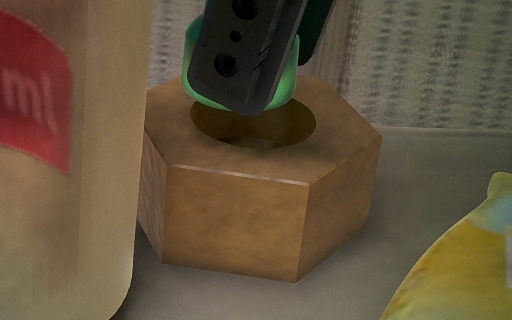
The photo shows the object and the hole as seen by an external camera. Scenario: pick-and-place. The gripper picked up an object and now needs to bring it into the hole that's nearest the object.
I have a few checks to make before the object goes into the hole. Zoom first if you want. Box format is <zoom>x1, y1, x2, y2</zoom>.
<zoom>80, 10, 340, 270</zoom>
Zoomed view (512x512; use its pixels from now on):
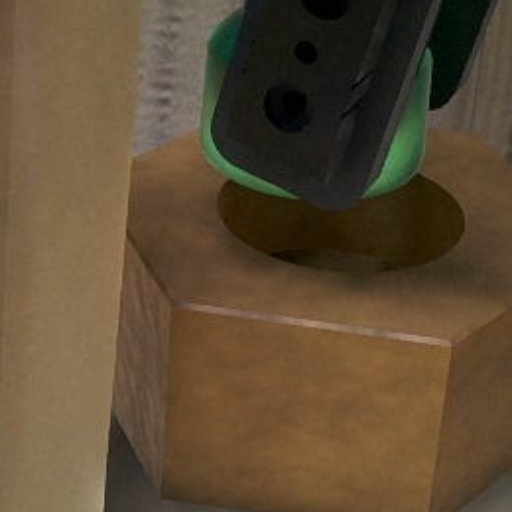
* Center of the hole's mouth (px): (341, 210)
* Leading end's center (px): (311, 151)
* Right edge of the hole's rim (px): (465, 222)
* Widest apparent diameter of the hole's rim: 250 px
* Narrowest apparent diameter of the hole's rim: 117 px
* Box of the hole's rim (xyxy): [217, 153, 465, 273]
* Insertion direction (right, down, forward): [-0.09, 0.86, 0.51]
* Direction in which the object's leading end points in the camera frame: [-0.09, 0.86, 0.50]
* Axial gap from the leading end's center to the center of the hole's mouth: 11.0 mm
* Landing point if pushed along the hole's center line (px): (305, 220)
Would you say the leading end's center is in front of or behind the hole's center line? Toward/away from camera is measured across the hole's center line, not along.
In front
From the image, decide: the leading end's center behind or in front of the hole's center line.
In front
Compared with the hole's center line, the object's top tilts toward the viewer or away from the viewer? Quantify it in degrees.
Away, 0.7 degrees
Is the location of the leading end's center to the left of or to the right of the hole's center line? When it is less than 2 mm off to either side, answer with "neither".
Left
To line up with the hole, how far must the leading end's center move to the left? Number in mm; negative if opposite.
-5.1
